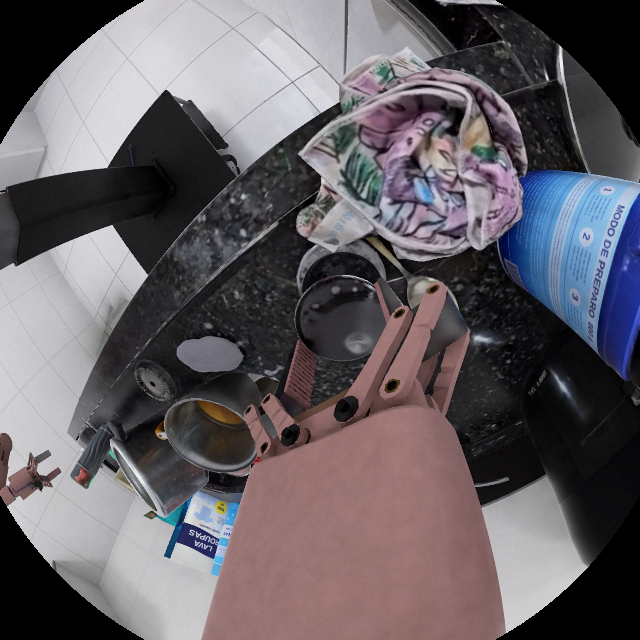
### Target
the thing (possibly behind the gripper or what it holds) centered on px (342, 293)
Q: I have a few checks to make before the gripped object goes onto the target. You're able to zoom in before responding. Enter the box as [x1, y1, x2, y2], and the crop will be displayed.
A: [240, 200, 410, 370]
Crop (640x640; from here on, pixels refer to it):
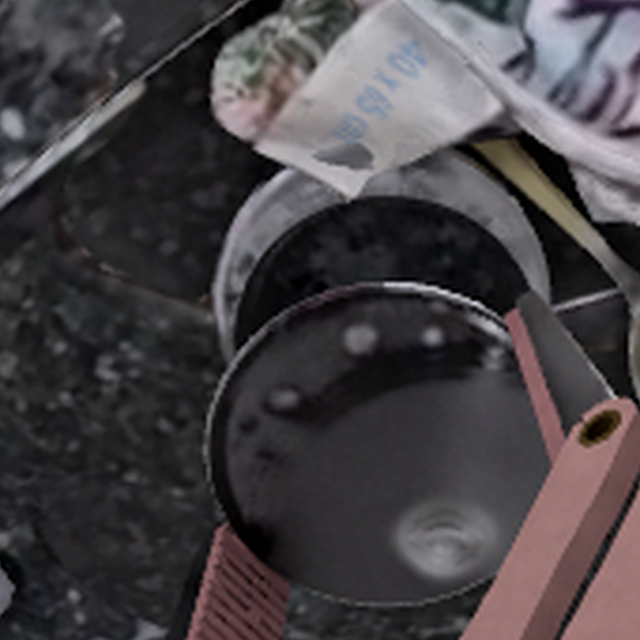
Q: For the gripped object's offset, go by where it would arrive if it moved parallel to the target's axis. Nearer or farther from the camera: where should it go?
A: nearer
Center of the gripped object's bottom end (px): [387, 453]
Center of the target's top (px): [387, 351]
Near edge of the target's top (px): [385, 200]
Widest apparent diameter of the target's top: 306 px
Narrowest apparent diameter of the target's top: 279 px
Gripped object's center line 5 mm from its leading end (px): [387, 466]
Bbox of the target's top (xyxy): [234, 204, 540, 483]
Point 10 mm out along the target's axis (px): [387, 370]
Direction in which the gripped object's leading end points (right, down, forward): [0.06, -0.49, 0.87]
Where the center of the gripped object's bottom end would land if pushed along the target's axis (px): [387, 377]
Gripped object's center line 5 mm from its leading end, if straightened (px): [387, 466]
